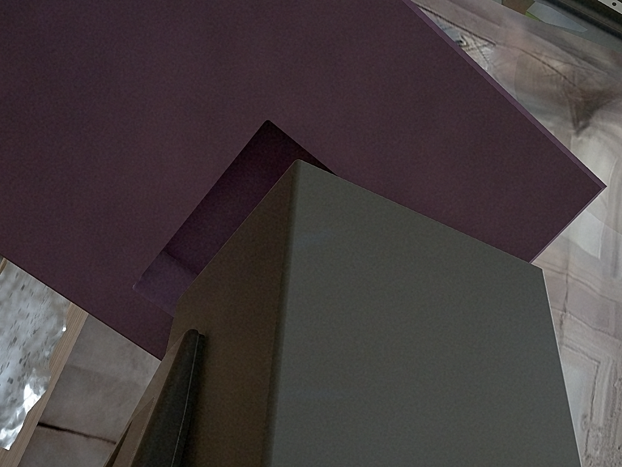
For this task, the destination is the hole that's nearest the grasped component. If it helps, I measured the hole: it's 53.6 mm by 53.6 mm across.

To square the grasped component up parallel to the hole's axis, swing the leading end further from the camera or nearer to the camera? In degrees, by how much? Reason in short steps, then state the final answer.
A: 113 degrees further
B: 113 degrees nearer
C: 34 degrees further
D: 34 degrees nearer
If it were straight, the grasped component would be seen about 24° from end-on
It's seen about 58° from end-on
Its rear end leans 58 - 24 = 34° further from the camera, so its leading end points nearer to the camera
Answer: C

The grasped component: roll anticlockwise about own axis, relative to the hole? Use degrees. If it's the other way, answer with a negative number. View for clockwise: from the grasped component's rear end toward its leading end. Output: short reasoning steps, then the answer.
Across its leading end, its midline runs from (226, 239) to (449, 322)
Matched to the hole, that would run from (238, 228) to (435, 329)
So it's rolled about 9° anticlockwise
Answer: 9

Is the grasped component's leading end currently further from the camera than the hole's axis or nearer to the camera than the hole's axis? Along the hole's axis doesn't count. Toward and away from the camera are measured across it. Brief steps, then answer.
Leading end at (347, 284), hole at (284, 272)
Gap along the axis ≈ 29.2 mm
Pushed straight in, it lands at (334, 236)
Its miss has a component of 29.4 px nearer to the camera
Scale that way ≈ 3.82 px/mm
Offset = 29.4 / 3.82 = 7.7 mm
Answer: Nearer

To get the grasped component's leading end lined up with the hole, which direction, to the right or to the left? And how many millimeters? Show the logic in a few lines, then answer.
Leading end at (347, 284), hole at (284, 272)
Gap along the axis ≈ 29.2 mm
Pushed straight in, it lands at (334, 236)
Its miss has a component of 54.2 px to the right
Scale that way ≈ 4.08 px/mm
Offset = 54.2 / 4.08 = 13.3 mm
Answer: 13.3 mm left

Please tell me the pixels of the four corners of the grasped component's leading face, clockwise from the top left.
(296, 155), (544, 267), (378, 363), (177, 298)

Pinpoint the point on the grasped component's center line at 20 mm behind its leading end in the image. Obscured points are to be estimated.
(344, 380)

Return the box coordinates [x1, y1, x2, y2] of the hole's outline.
[131, 118, 436, 403]

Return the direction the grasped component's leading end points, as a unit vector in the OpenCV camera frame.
[0.06, -0.80, 0.60]

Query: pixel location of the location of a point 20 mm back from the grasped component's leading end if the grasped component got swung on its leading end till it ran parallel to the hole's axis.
(359, 332)

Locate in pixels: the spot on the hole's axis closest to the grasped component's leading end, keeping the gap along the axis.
(285, 327)

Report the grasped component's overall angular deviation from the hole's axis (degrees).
35
